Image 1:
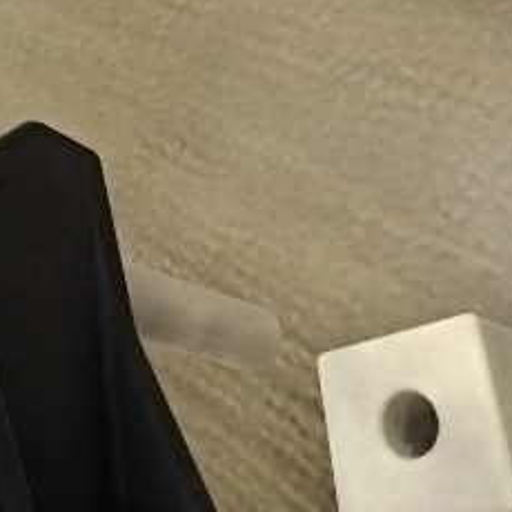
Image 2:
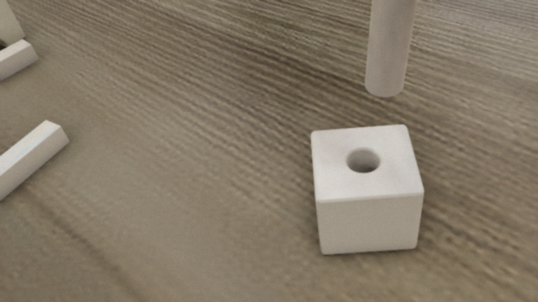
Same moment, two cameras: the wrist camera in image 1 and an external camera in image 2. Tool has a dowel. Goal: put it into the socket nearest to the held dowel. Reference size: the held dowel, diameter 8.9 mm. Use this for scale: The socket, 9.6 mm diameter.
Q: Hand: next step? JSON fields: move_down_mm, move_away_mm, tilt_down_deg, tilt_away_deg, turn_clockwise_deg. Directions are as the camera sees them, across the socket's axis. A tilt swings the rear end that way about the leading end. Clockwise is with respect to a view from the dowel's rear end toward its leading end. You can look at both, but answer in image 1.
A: {"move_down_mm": 5.9, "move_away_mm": -6.7, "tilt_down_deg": 1, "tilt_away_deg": -4, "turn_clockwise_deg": 0}
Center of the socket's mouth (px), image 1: (407, 423)
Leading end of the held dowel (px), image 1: (258, 340)
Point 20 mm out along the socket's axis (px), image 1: (338, 406)
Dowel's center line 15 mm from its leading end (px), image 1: (188, 318)
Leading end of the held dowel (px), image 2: (383, 85)
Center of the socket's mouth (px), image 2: (363, 158)
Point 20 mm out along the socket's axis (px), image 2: (363, 107)
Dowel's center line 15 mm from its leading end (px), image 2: (390, 31)
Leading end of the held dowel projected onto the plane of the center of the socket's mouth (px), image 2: (379, 178)
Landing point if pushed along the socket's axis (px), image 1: (377, 375)
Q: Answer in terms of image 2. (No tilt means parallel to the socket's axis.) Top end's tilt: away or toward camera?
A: toward
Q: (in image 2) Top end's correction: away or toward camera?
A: away
